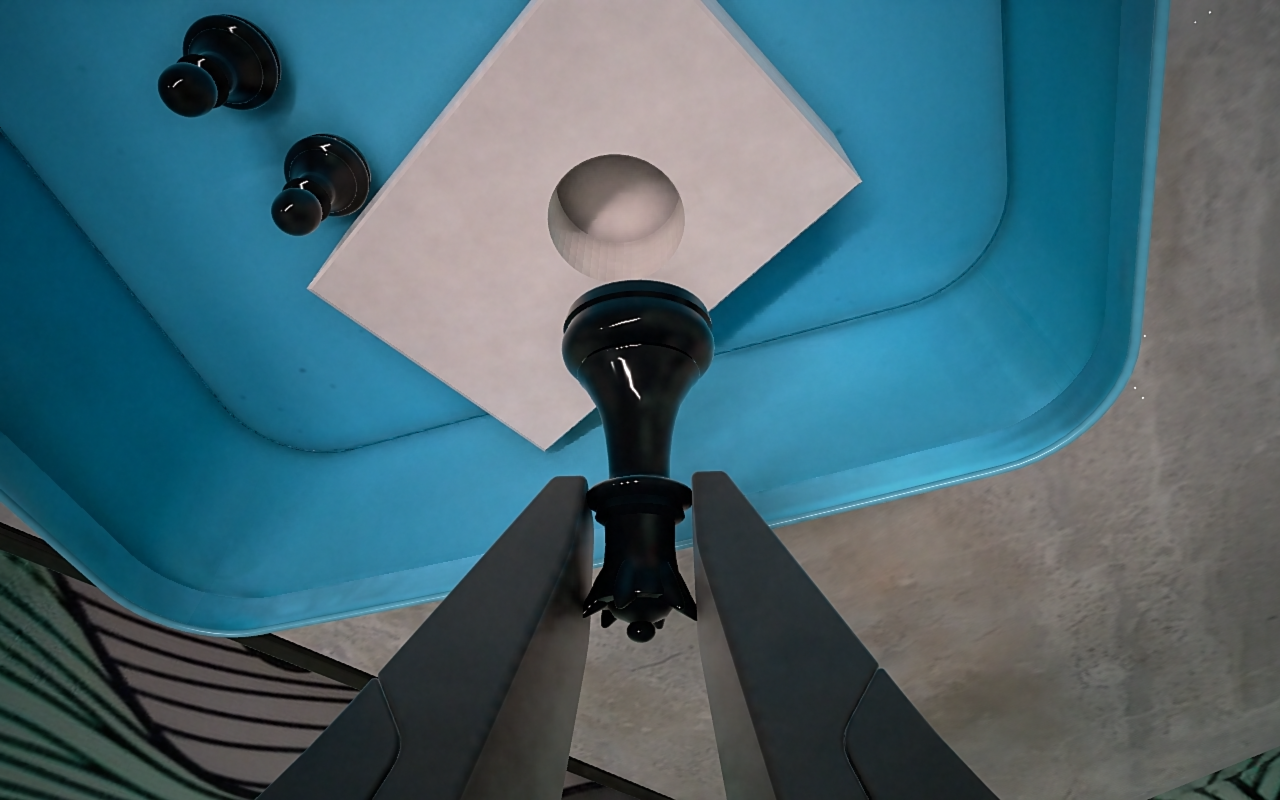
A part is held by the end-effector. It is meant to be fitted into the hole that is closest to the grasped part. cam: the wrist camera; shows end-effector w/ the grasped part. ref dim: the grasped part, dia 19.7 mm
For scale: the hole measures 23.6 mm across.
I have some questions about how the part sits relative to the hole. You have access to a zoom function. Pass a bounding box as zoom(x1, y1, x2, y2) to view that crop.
zoom(230, 0, 960, 730)
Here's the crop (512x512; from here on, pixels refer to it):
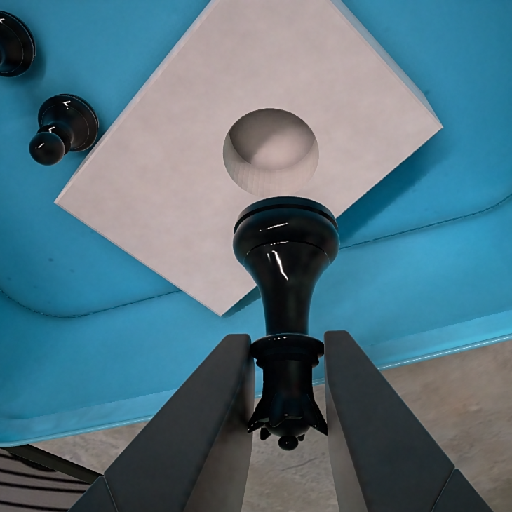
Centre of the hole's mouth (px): [270, 155]
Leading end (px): [286, 224]
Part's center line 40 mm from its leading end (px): [288, 441]
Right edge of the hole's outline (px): [318, 157]
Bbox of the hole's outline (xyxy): [222, 108, 318, 198]
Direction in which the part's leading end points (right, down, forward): [-0.01, -0.90, 0.44]
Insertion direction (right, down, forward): [0.00, -0.60, 0.80]
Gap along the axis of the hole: 36.9 mm
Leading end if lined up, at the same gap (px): [266, 236]
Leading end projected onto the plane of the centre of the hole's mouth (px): [286, 145]
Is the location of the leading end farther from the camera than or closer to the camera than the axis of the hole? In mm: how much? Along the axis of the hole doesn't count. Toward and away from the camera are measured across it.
Closer, 2.9 mm
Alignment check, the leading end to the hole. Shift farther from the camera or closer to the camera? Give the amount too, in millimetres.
Farther, 2.9 mm
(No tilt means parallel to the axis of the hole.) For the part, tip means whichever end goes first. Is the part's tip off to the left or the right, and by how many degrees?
The left, 2°
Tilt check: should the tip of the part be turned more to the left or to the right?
right
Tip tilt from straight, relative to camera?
27° toward the camera.
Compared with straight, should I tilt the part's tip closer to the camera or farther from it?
Farther from the camera.
